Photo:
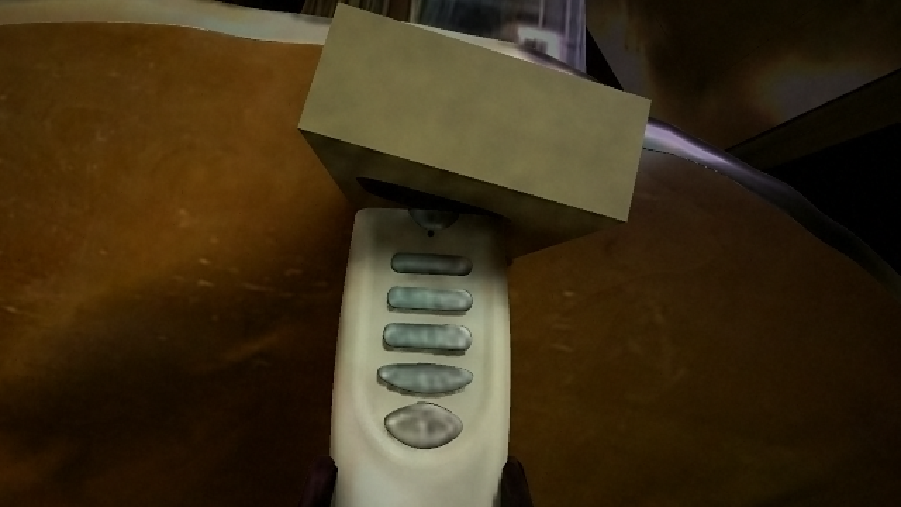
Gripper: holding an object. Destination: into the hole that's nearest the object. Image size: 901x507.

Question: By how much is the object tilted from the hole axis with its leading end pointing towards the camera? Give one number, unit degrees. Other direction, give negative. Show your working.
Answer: If it were straight, the object would be seen about 79° from end-on
It's seen about 68° from end-on
Its rear end leans 79 - 68 = 11° towards the camera, so its leading end points away from the camera
Answer: -11

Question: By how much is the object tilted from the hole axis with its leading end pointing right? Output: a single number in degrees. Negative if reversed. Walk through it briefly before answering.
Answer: Leading end at (429,220)
50 mm back along its center line: (423,374)
If it were straight, that would be at (390,367)
The difference has a component of 32.7 px right
At about 3.2 px/mm, that's 32.7 / 3.2 = 10.2 mm
Its rear end leans asin(10.2 / 50) = 12° that way, so its leading end points left
Answer: -12
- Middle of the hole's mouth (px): (433,204)
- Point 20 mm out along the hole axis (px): (418,260)
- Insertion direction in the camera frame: [0.25, -0.96, 0.12]
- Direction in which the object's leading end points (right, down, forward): [0.02, -0.96, 0.29]
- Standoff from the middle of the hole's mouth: 5.7 mm
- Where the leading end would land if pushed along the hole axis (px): (434,204)
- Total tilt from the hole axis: 16 degrees
